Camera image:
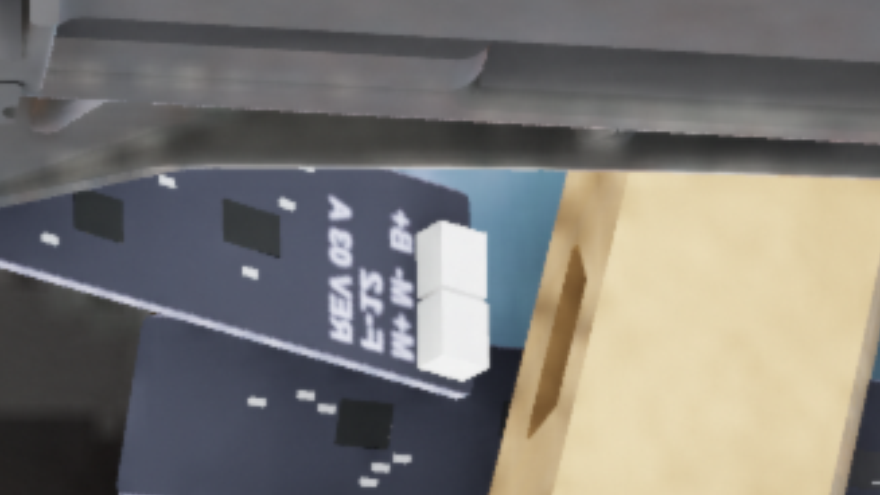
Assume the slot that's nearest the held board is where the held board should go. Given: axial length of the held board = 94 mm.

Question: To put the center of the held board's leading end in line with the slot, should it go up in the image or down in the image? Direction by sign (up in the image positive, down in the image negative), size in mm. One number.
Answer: -0.4

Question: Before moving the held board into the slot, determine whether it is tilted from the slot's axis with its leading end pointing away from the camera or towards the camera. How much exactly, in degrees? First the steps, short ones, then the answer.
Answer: If it were straight, the held board would be seen about 72° from end-on
It's seen about 56° from end-on
Its tail end leans 72 - 56 = 16° towards the camera, so its leading end points away from the camera
=> 16 degrees away

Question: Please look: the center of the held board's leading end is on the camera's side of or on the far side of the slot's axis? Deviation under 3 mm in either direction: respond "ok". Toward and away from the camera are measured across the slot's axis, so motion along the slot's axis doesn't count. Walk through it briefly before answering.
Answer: Leading end at (480, 289), slot at (562, 333)
Gap along the axis ≈ 7.9 mm
Pushed straight in, it lands at (557, 325)
Its miss has a component of 8.1 px away from the camera
Scale that way ≈ 3.56 px/mm
Offset = 8.1 / 3.56 = 2.3 mm
=> ok

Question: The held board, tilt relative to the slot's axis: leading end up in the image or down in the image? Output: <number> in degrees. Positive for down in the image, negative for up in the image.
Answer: -7

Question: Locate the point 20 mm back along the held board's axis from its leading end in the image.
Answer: (297, 234)

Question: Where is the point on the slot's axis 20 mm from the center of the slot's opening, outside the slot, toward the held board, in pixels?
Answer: (365, 241)

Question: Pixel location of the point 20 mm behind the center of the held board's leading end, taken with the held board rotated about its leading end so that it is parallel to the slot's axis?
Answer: (282, 197)

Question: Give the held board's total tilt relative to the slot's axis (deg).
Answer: 18
